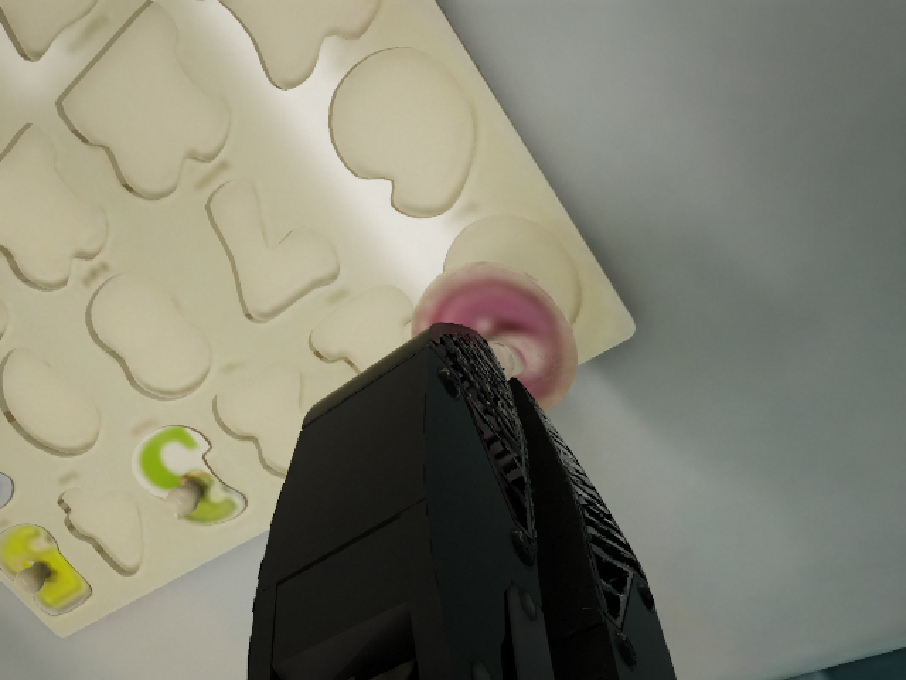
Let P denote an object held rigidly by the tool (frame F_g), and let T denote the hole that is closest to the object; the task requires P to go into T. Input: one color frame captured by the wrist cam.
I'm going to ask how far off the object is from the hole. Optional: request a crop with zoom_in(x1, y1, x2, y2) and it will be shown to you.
zoom_in(290, 170, 650, 530)
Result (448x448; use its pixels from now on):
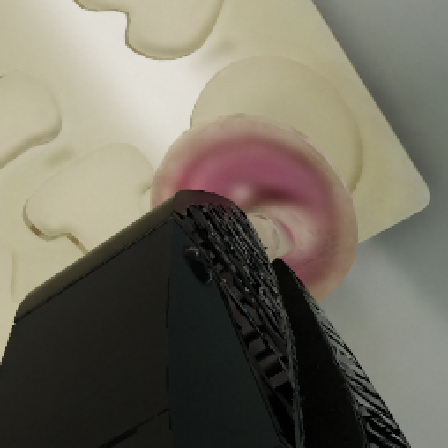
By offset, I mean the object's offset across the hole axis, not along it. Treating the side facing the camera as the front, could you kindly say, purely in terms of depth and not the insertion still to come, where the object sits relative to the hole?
Behind it
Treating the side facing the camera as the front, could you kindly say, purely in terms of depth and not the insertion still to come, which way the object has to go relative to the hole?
Toward the front
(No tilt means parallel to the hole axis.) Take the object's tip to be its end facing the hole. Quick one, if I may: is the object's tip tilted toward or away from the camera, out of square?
Toward
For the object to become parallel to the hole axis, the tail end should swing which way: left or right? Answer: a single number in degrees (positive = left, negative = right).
2
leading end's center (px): x=256, y=213
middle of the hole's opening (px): x=275, y=147
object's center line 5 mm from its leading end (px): x=254, y=225
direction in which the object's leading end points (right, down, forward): [0.15, -0.44, 0.89]
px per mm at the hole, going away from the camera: 3.9
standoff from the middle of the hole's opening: 35.2 mm
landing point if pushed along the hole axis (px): x=271, y=160
